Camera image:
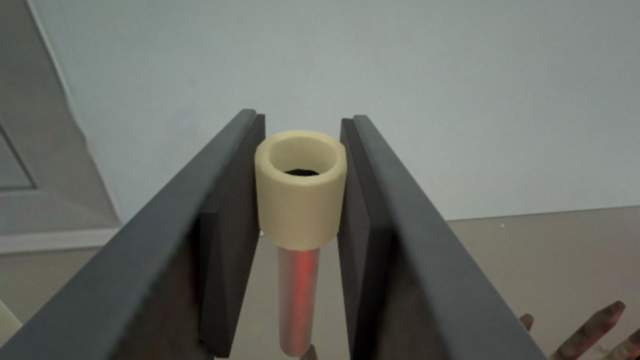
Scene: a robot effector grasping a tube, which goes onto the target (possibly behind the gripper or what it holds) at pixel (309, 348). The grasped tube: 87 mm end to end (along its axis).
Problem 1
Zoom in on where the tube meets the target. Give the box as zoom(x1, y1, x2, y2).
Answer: zoom(250, 260, 350, 360)
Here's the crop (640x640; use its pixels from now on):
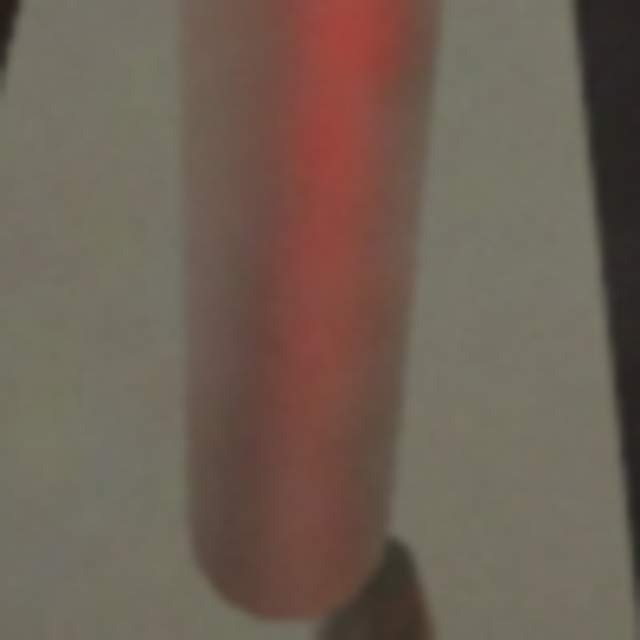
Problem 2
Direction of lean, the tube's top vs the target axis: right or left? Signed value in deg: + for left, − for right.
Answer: 0
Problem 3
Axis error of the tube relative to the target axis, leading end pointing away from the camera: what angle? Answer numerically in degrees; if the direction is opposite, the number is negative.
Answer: +1
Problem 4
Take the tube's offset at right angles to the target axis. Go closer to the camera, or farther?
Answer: Farther.
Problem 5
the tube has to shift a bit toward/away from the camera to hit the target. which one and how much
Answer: away, 2.2 mm
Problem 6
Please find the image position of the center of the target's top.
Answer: [383, 567]
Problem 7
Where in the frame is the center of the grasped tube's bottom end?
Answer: [289, 517]
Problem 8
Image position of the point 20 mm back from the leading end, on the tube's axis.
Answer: [297, 338]
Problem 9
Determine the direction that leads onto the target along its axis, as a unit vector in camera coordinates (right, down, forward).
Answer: [-0.07, 0.79, 0.61]
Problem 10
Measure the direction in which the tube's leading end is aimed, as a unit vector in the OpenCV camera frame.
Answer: [-0.07, 0.78, 0.62]
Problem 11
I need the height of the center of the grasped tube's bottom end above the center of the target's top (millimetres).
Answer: 9.9
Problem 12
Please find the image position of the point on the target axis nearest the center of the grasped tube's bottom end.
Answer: [392, 488]
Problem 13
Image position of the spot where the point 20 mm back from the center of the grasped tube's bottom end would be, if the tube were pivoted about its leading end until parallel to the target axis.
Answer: [299, 334]
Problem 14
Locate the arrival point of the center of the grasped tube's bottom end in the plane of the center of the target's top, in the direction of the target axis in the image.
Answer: [286, 596]
